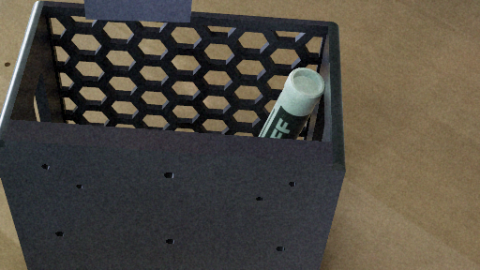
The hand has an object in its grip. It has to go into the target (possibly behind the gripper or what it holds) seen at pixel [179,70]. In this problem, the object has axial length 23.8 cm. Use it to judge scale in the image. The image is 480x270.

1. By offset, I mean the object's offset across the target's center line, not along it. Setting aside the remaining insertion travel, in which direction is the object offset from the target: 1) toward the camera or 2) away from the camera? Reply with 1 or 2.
2
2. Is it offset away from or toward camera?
Away
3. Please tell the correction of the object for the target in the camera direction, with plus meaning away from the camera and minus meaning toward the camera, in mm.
-12.6 mm
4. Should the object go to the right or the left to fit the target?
It should go to the right.
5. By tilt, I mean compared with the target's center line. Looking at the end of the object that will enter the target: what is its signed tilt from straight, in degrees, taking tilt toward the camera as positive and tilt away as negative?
-2°
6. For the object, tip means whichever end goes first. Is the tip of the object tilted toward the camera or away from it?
away
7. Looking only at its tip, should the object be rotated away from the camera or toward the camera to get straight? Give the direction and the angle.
Toward the camera, 2°
